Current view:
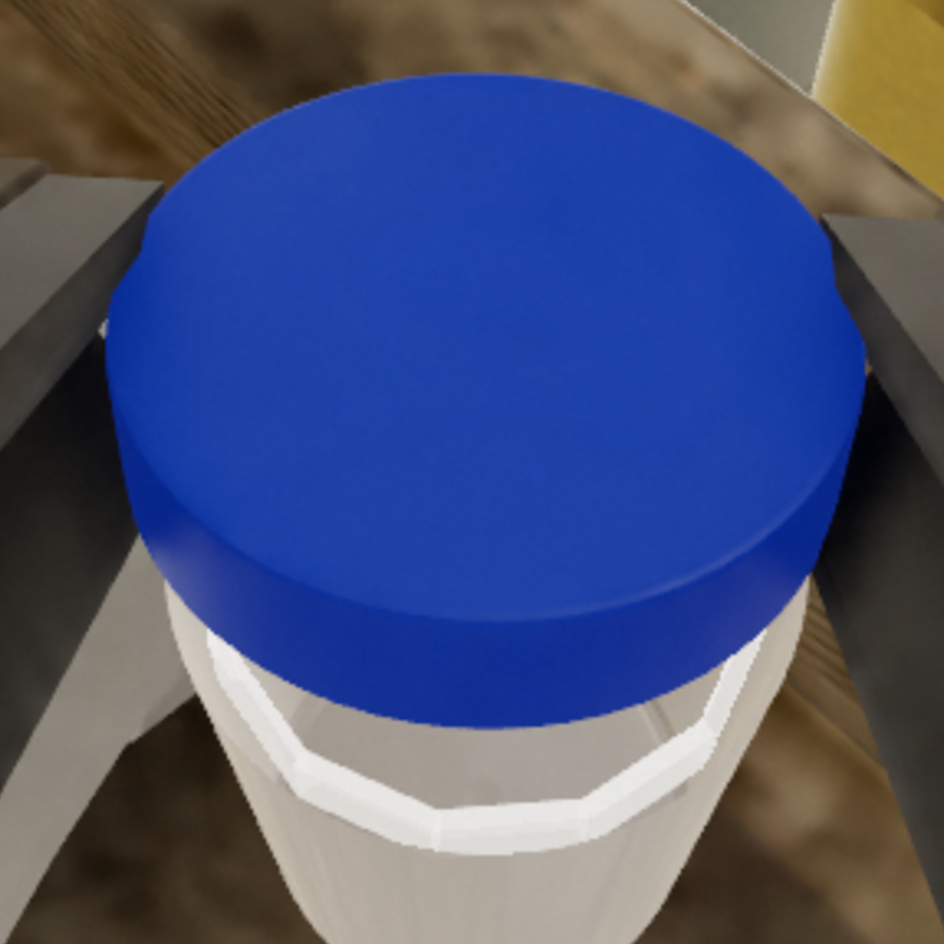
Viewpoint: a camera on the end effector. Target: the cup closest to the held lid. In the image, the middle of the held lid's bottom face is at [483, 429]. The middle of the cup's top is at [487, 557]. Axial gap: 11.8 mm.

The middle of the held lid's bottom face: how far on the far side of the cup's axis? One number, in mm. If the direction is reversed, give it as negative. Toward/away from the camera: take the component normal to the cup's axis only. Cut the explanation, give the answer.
3.4
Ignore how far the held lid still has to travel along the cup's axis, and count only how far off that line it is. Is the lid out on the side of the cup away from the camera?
Yes
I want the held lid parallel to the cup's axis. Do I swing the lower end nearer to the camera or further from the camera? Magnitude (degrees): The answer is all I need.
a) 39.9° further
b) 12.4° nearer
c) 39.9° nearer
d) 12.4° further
d
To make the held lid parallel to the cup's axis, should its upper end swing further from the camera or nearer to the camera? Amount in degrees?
nearer, 12.4°
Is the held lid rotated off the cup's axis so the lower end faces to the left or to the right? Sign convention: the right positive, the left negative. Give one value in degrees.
-0.6
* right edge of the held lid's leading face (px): [839, 442]
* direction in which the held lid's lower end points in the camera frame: [-0.04, 0.57, 0.82]
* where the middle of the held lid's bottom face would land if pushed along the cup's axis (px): [481, 512]
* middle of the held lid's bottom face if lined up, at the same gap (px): [489, 476]
